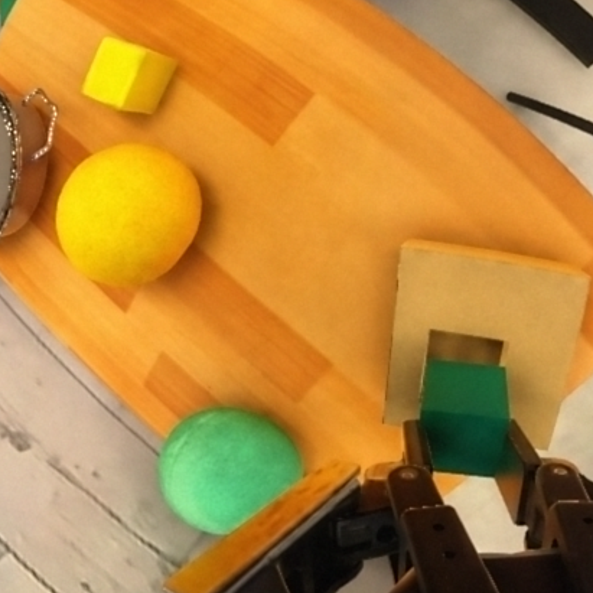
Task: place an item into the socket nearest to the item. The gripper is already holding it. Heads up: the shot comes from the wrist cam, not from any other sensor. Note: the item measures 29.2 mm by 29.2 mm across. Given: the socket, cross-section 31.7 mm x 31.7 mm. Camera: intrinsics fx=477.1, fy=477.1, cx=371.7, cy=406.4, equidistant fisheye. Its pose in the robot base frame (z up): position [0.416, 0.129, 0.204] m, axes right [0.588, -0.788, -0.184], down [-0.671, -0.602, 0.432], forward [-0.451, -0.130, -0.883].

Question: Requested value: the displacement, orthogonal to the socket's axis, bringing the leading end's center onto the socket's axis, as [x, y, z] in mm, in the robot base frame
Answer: [4.1, 3.5, 0.0]

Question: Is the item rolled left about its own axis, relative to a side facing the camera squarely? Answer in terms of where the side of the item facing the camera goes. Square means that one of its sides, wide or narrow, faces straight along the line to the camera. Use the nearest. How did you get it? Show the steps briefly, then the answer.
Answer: Across its leading end, its midline runs from (424,389) to (500,397)
Square to the camera, that would run from (424,391) to (500,394)
So it's rolled about 5° right
Answer: No

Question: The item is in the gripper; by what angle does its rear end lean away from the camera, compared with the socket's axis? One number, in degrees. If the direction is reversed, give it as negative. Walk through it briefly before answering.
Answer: Leading end at (462,393)
20 mm back along its center line: (461,428)
If it were straight, that would be at (461,416)
The difference has a component of 12.3 px away from the camera
At about 2.55 px/mm, that's 12.3 / 2.55 = 4.8 mm
Its rear end leans asin(4.8 / 20) = 14° that way, so its leading end points toward the camera
Answer: 14

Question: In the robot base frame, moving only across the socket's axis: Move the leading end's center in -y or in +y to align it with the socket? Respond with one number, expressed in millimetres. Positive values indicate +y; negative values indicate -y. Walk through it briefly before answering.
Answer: Move right ≈ -0.1 mm, along [0.64, -0.77, 0.00]
Move away from the camera ≈ -5.4 mm, along [-0.77, -0.64, 0.00]
y: -0.1 × -0.77 + -5.4 × -0.64 = 3.5 mm
Answer: 3.5

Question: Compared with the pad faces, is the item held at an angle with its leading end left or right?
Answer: Right

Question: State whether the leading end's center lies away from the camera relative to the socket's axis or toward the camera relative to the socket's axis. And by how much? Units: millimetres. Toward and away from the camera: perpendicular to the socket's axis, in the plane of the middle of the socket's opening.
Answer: Away, 5.4 mm

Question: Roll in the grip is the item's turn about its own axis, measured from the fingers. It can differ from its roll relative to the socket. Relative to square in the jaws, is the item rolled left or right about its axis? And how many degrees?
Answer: 0°

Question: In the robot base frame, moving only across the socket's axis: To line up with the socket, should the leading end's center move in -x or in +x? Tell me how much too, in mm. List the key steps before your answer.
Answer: Move right ≈ -0.1 mm, along [0.64, -0.77, 0.00]
Move away from the camera ≈ -5.4 mm, along [-0.77, -0.64, 0.00]
x: -0.1 × 0.64 + -5.4 × -0.77 = 4.1 mm
Answer: +x, 4.1 mm

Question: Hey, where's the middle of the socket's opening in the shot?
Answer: (462,373)

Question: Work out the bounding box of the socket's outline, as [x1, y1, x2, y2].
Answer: [418, 328, 510, 415]

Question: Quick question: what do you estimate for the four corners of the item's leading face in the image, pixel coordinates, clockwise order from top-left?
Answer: (427,357), (506,365), (494,425), (422,417)

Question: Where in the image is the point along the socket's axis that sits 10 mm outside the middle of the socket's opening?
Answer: (462,382)

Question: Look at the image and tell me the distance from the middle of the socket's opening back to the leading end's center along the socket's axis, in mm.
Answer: 7.2 mm

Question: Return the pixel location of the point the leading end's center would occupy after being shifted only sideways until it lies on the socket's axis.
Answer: (462,380)

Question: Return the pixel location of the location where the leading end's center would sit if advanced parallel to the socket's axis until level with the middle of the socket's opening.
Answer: (462,385)
